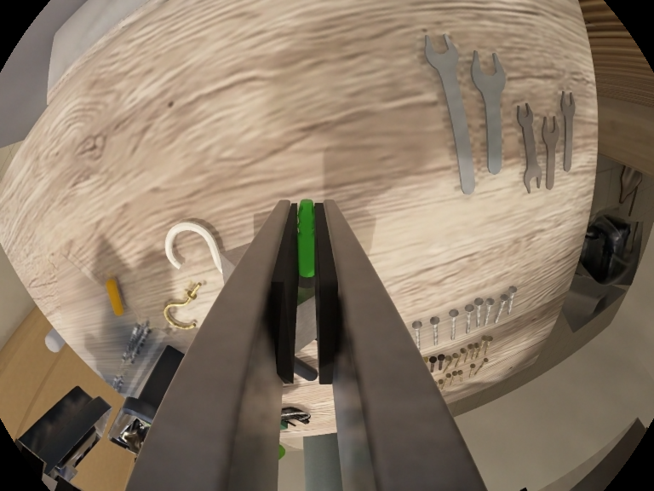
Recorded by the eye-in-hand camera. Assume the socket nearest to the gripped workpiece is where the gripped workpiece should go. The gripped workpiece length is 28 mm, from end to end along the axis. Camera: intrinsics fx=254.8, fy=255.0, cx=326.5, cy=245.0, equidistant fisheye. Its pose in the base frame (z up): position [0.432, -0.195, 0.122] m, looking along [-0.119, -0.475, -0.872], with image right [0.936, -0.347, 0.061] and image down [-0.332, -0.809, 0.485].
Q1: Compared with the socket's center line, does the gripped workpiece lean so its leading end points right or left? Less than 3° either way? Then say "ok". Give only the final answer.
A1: Right
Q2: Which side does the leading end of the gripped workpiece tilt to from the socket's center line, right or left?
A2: Right
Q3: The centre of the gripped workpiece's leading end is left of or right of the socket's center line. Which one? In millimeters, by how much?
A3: 0 mm
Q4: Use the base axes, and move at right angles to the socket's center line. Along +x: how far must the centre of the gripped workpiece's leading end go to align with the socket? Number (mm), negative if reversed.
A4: 0
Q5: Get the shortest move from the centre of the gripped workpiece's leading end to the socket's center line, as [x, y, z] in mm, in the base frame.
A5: [-0.3, 0.2, 0.1]
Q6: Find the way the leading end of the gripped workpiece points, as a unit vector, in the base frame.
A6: [-0.37, -0.93, -0.02]
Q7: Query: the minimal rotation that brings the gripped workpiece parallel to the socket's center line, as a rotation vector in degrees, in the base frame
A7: [-1, 0, -4]
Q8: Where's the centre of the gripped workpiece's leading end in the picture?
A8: [307, 272]
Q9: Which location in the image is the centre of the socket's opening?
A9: [306, 281]
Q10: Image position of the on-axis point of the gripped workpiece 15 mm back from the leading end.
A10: [306, 236]
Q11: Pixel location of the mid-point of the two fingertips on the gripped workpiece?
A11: [307, 239]
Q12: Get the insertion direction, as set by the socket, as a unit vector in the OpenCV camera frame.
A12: [-0.10, 0.87, 0.48]
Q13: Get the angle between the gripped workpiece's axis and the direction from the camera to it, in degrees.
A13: 54
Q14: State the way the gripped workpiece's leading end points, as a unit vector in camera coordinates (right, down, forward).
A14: [-0.03, 0.87, 0.50]
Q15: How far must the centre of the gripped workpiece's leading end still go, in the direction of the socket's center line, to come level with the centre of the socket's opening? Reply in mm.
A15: 4 mm
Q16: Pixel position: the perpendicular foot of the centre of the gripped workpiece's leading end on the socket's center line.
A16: [306, 272]
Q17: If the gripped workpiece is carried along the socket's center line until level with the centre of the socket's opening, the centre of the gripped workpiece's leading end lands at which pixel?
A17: [306, 280]
